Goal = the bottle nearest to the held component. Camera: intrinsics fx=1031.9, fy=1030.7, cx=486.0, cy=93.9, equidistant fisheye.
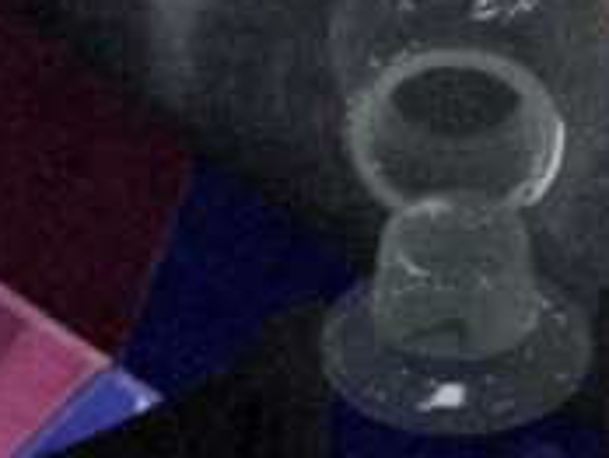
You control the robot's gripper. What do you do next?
Tilt the held component's back end 9° towards the camera, pivoting on its leading end. Move the held component 15 mm towards the camera. Then guide it straight in.
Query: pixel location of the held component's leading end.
(454, 240)
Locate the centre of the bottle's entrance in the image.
(455, 141)
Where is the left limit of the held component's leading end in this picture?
(381, 240)
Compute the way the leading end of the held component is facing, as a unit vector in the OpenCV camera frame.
[-0.03, -0.62, 0.78]
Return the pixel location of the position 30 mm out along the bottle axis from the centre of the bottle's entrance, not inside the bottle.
(452, 266)
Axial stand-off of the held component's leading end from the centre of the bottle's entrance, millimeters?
4 mm
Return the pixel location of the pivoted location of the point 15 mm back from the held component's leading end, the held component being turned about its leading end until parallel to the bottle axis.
(453, 304)
